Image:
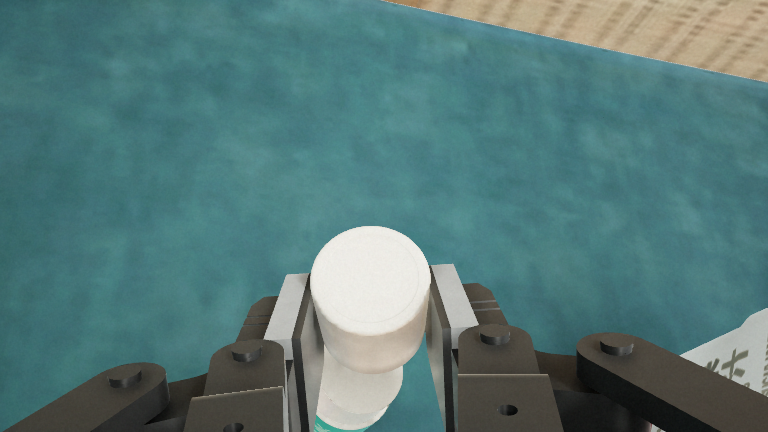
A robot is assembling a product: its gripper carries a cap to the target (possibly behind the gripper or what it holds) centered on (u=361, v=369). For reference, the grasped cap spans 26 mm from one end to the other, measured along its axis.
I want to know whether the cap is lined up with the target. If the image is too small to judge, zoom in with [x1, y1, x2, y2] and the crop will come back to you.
[250, 212, 470, 432]
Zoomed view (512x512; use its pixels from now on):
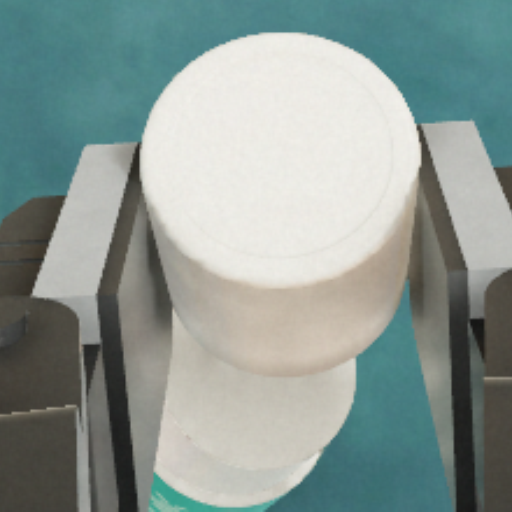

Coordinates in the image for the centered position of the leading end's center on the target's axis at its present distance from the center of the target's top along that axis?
(286, 333)

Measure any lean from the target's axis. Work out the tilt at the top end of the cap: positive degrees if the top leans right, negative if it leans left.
-14.9°

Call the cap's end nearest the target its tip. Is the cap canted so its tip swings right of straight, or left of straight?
Right

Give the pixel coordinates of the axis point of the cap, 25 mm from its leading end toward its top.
(280, 155)

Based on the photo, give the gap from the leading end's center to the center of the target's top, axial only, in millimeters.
12.3 mm

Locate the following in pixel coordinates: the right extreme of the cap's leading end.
(407, 257)

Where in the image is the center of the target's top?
(258, 365)

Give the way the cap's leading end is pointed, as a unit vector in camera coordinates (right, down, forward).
[0.01, 0.51, 0.86]

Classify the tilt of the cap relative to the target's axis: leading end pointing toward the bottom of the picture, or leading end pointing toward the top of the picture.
down

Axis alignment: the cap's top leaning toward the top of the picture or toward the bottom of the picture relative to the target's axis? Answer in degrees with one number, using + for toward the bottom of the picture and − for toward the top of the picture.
-2.3

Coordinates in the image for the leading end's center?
(286, 259)

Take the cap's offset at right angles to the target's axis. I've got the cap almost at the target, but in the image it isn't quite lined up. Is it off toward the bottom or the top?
top

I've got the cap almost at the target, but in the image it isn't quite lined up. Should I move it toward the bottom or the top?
bottom

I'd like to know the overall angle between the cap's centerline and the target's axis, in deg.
15.1°
